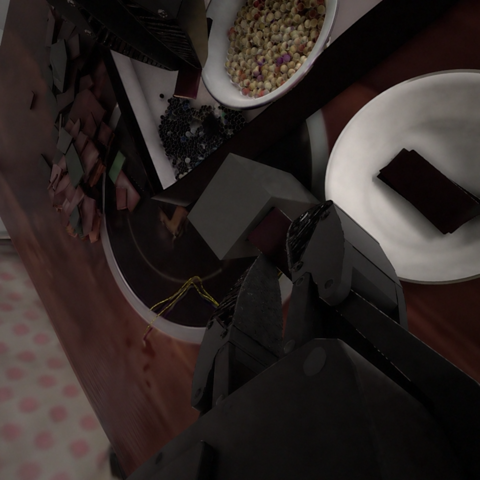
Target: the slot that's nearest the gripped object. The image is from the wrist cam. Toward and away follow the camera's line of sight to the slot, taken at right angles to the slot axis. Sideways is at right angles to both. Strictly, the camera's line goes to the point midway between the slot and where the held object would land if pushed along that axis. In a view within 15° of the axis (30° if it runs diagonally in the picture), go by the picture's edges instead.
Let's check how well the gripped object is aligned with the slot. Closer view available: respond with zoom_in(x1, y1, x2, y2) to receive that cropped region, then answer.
zoom_in(220, 190, 320, 290)
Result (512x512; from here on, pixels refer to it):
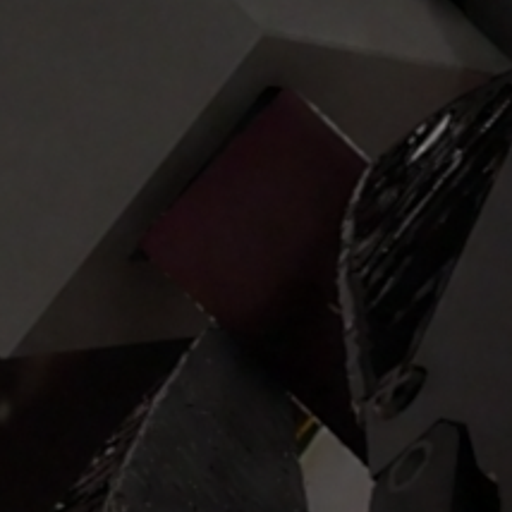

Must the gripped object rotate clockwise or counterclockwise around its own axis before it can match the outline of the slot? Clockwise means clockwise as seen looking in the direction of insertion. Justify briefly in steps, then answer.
Across its leading end, its midline runs from (135, 242) to (287, 82)
Matched to the slot, that would run from (142, 238) to (282, 84)
So it's rolled about 14° clockwise
=> counterclockwise

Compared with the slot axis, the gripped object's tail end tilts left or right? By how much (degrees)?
right, 4°

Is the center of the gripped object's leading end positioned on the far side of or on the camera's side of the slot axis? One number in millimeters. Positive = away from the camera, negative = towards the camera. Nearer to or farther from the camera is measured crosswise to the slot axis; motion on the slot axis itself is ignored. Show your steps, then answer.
Leading end at (210, 163), slot at (205, 177)
Gap along the axis ≈ 1.7 mm
Pushed straight in, it lands at (201, 153)
Its miss has a component of 19.6 px towards the camera
Scale that way ≈ 3.4 px/mm
Offset = 19.6 / 3.4 = 5.8 mm
=> -5.8

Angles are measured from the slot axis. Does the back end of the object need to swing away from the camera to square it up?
No

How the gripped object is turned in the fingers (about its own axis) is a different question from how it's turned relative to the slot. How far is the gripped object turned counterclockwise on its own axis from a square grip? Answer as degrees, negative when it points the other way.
-11
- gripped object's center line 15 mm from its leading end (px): (303, 254)
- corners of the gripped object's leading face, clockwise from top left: (286, 82), (288, 83), (137, 241), (133, 243)
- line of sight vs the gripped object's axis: 85°
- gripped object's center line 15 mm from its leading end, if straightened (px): (292, 254)
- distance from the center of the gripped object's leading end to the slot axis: 6.0 mm
